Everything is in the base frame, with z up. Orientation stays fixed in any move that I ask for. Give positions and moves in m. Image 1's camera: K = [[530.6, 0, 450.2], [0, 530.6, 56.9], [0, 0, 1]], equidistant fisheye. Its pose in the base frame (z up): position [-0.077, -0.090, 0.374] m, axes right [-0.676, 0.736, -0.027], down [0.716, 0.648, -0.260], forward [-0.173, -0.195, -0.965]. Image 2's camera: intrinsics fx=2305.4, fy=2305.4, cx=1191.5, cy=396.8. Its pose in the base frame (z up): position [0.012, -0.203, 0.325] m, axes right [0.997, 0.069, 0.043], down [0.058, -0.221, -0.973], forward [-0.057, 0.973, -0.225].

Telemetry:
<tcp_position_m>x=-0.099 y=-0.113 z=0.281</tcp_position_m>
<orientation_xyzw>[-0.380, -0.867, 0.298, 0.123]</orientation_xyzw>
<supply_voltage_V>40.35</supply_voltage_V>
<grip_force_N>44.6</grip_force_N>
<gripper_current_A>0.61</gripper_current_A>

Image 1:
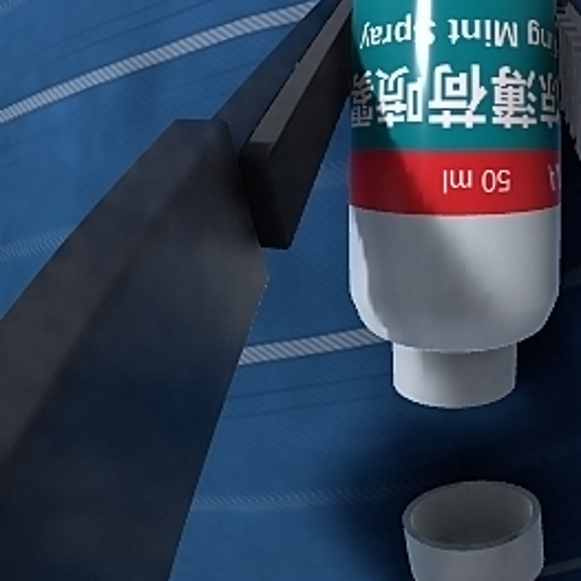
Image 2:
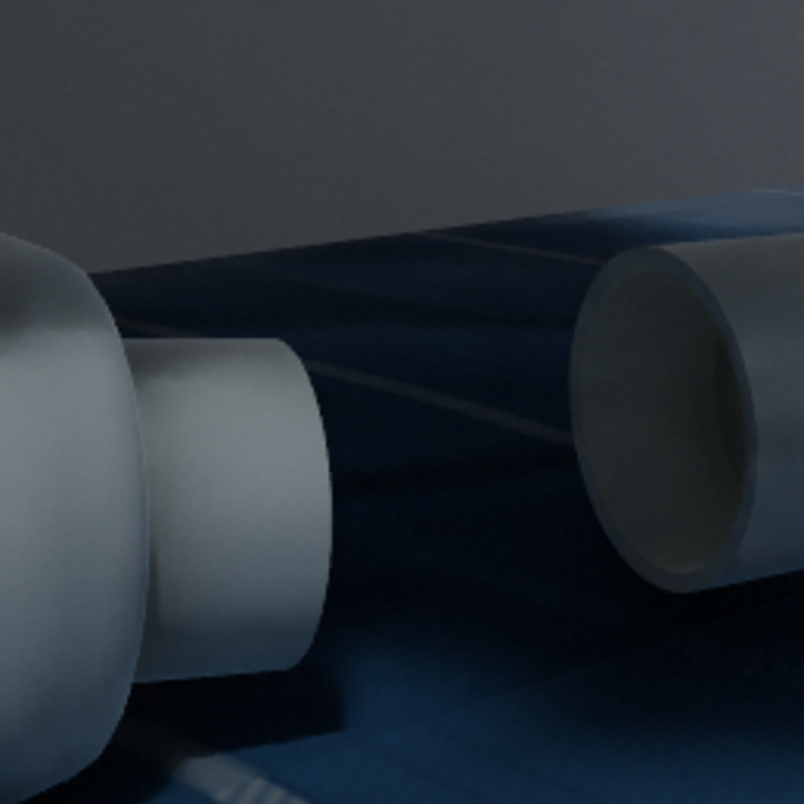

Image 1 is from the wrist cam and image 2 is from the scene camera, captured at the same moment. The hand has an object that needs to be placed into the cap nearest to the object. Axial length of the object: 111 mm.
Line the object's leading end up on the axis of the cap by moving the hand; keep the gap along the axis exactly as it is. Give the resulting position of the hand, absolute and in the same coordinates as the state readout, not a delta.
x=-0.099 y=-0.113 z=0.283

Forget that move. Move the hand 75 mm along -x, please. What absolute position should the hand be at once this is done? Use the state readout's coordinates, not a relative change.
x=-0.174 y=-0.113 z=0.281
